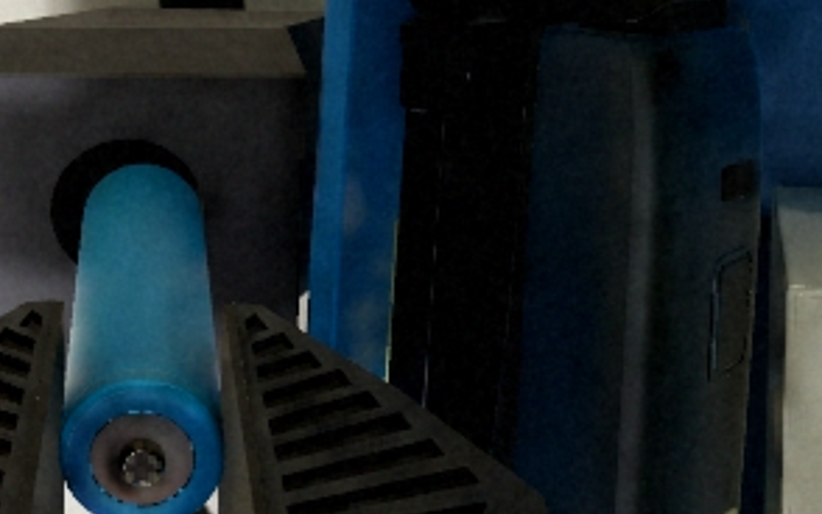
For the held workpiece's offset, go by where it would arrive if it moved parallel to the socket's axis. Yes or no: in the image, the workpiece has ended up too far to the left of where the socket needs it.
No

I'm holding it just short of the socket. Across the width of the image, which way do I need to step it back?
To the left.

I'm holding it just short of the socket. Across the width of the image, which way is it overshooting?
To the right.
